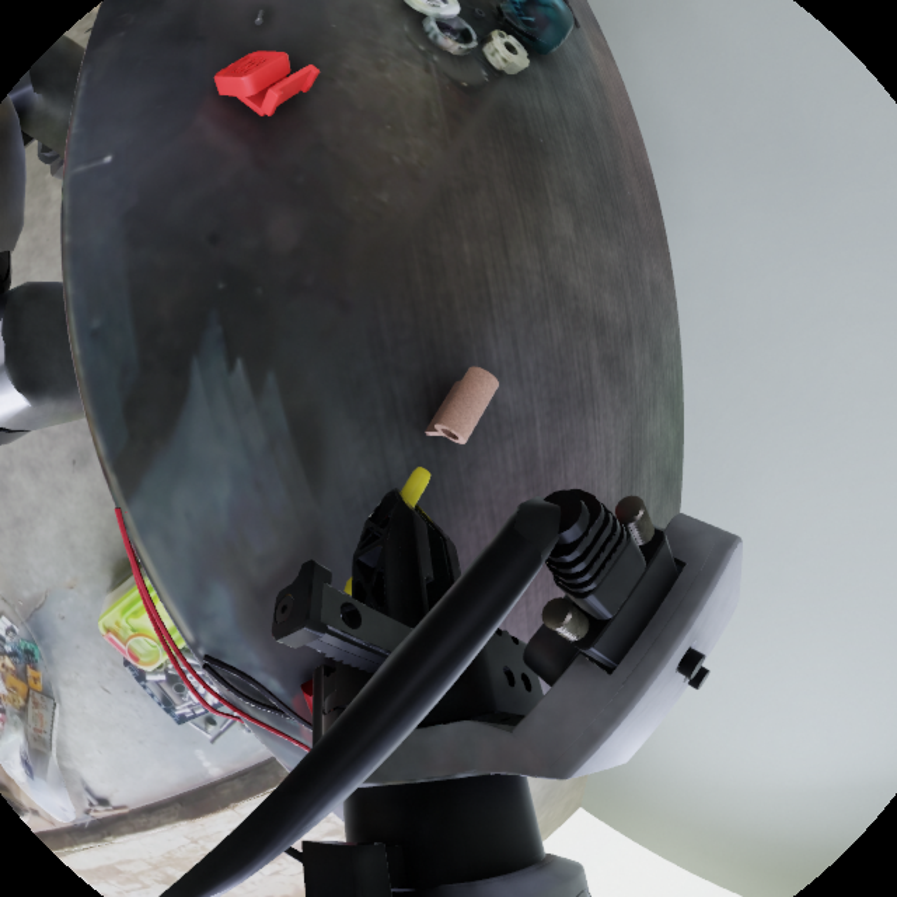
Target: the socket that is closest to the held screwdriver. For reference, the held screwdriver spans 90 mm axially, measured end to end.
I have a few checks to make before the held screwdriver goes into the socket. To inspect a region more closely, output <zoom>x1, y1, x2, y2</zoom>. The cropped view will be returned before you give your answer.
<zoom>360, 380, 510, 530</zoom>
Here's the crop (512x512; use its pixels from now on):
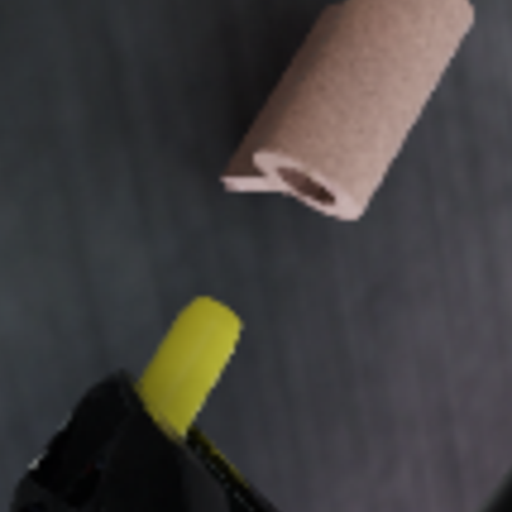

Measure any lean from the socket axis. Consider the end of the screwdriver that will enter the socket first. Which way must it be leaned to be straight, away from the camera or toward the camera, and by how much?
Toward the camera, 9.6°

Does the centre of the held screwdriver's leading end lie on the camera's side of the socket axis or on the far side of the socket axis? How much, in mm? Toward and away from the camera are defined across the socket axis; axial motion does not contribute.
Hard to tell from this view: probably between 7.0 mm to the camera's side and 4.0 mm to the far side. I'd look again from closer, or from another side.

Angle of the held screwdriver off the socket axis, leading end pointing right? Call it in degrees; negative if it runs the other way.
0.0

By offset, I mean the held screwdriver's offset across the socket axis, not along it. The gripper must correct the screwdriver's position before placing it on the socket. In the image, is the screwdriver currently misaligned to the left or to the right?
To the left
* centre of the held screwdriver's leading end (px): (218, 312)
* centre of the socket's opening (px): (305, 185)
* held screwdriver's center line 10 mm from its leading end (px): (180, 376)
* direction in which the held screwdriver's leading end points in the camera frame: [0.47, -0.80, 0.38]
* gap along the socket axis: 21.1 mm
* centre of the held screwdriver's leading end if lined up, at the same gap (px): (226, 320)
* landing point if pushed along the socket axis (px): (299, 176)
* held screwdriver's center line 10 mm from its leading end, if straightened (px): (179, 378)
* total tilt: 9.6°
